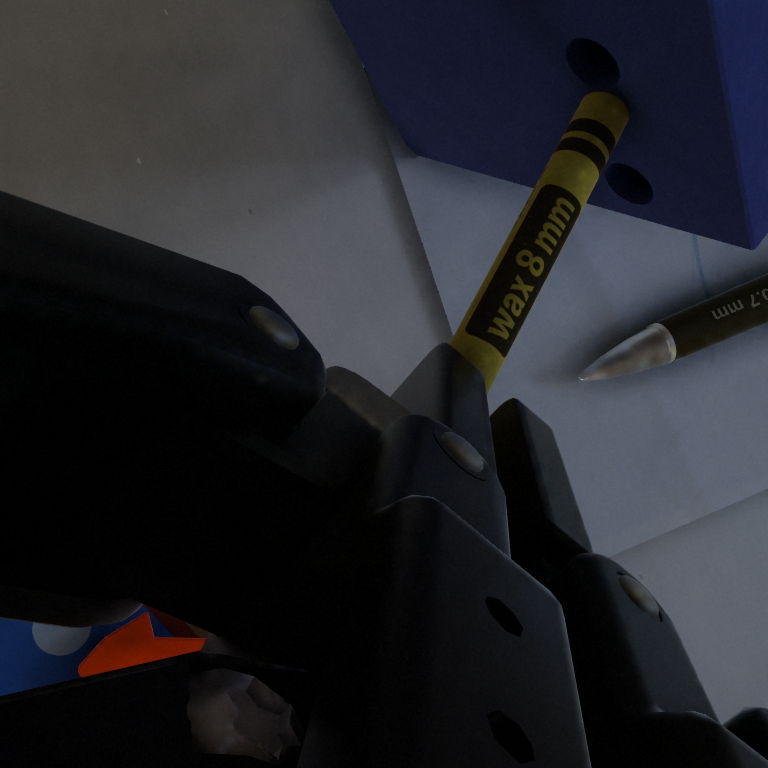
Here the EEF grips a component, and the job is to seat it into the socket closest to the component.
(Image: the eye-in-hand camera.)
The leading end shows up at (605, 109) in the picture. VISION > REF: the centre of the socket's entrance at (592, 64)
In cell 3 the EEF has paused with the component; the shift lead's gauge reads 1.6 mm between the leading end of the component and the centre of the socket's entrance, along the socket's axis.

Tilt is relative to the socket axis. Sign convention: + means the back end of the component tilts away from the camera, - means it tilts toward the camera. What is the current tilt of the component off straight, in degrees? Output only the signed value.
-7
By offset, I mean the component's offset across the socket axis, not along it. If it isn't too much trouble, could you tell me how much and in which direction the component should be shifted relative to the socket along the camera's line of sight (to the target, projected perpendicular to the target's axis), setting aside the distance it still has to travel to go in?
4.3 mm toward the camera
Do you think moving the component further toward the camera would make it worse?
No
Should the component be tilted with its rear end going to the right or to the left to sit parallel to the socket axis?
left
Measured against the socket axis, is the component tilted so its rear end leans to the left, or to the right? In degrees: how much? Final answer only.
9° right
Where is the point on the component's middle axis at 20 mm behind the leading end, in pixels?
(555, 203)
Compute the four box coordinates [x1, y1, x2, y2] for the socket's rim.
[565, 38, 619, 89]
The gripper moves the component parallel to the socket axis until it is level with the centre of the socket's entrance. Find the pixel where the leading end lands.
(611, 102)
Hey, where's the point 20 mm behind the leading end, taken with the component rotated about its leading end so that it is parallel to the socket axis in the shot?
(532, 197)
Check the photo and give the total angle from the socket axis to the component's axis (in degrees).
12
